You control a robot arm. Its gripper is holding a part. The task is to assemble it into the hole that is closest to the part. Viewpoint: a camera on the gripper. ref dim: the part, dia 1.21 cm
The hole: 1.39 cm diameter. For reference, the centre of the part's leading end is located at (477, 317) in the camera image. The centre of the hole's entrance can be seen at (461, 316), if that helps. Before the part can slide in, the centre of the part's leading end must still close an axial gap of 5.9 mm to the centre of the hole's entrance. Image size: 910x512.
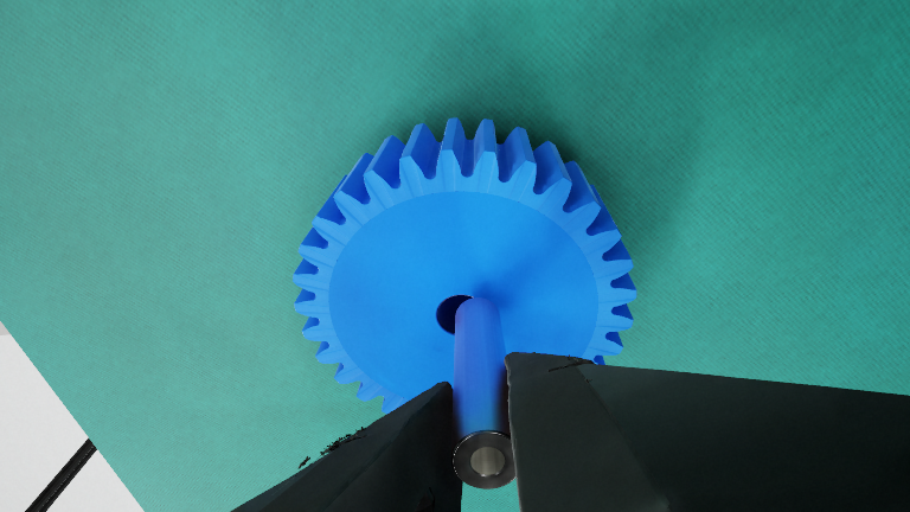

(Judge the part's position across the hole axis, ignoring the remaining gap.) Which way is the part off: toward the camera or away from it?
Toward the camera, 4.3 mm.
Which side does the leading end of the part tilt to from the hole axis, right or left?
left
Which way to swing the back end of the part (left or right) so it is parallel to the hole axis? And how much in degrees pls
left, 2°
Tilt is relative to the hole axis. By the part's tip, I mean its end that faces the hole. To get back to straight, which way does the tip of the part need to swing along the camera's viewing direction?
Toward the camera
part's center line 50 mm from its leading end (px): (486, 447)
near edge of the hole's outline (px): (462, 296)
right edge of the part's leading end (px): (499, 317)
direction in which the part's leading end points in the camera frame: [0.01, -0.32, 0.95]
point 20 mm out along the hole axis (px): (459, 364)
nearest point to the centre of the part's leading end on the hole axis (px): (461, 329)
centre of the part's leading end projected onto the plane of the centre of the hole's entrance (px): (477, 304)
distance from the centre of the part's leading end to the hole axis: 6.2 mm
